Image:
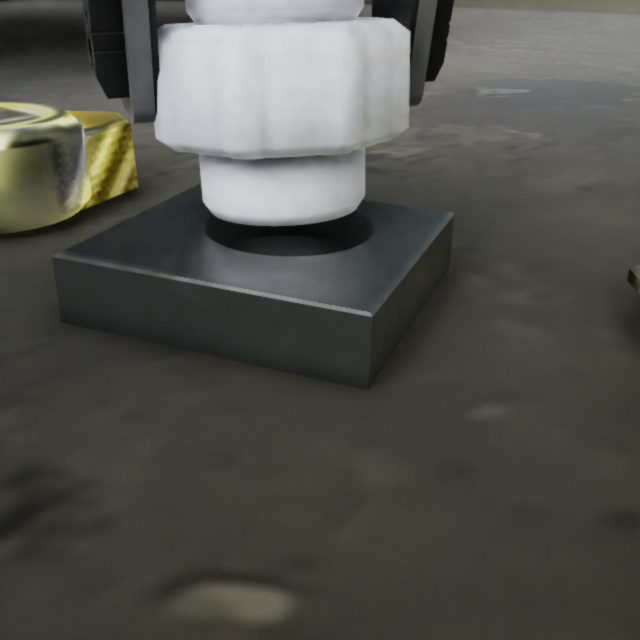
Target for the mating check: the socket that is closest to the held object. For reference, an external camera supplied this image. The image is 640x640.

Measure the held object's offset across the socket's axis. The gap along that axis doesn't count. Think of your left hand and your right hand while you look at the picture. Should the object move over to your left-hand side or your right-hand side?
It should move over to the right-hand side.

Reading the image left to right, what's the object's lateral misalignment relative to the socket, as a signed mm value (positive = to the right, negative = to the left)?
-1.3 mm

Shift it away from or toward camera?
Toward

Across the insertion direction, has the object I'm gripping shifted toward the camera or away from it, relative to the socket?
It has shifted away from the camera.

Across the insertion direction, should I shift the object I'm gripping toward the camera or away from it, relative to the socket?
I should shift it toward the camera.

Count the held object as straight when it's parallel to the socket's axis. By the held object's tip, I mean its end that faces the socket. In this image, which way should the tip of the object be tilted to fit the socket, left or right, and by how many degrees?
Left, 3 degrees

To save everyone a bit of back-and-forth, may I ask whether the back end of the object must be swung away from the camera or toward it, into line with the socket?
Toward

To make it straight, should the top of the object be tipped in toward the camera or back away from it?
It should be tipped 3 degrees in toward the camera.
